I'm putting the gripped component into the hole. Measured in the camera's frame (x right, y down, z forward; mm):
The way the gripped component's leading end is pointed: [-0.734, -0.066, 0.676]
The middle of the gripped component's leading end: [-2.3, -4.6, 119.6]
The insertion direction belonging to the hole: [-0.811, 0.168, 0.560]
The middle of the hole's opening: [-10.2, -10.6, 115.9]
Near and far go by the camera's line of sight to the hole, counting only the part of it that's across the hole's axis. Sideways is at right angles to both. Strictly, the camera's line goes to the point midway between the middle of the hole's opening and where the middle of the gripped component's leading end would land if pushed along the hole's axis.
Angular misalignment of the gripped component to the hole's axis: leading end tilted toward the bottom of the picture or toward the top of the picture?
Up
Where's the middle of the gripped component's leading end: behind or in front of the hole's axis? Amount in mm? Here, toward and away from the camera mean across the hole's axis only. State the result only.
Behind, 6 mm
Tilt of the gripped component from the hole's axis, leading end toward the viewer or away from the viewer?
Away
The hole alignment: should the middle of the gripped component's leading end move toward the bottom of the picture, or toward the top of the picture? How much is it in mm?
Up, 8 mm
